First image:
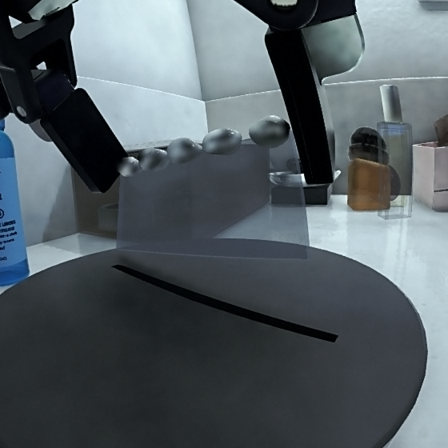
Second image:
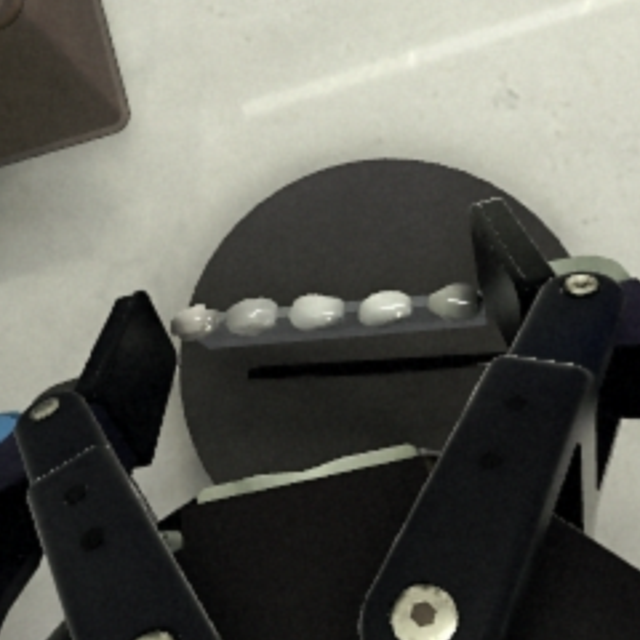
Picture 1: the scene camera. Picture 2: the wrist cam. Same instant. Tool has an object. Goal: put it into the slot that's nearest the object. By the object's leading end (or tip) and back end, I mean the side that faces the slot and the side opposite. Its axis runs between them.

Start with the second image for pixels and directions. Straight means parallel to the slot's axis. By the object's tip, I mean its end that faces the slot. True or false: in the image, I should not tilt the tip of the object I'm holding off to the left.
False

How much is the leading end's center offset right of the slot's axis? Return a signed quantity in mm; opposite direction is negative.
-11.6

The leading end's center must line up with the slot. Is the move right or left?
right

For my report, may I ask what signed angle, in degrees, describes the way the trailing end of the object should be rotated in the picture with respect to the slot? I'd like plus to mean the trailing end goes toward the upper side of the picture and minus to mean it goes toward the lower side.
-7°

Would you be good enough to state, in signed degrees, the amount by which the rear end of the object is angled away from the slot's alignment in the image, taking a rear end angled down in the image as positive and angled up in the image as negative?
-7°

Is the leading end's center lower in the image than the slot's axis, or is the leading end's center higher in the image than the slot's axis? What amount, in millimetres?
higher, 9.0 mm

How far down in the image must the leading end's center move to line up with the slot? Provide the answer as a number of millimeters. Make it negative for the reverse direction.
9.0
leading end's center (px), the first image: [188, 256]
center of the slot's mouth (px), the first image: [195, 296]
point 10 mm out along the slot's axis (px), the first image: [194, 261]
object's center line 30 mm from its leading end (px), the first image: [183, 157]
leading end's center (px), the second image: [340, 333]
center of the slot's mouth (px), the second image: [383, 366]
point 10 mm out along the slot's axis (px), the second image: [384, 367]
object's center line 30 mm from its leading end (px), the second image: [314, 313]
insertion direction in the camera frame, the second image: [0.11, 0.04, 0.99]
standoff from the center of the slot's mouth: 6.6 mm
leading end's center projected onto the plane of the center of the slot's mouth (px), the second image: [342, 334]
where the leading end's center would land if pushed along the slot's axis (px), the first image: [189, 276]

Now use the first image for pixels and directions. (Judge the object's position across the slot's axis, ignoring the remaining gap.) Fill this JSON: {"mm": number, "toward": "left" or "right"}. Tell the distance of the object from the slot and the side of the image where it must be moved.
{"mm": 1.6, "toward": "right"}

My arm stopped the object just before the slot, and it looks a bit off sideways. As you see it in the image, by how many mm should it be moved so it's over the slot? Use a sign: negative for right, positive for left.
-1.6 mm
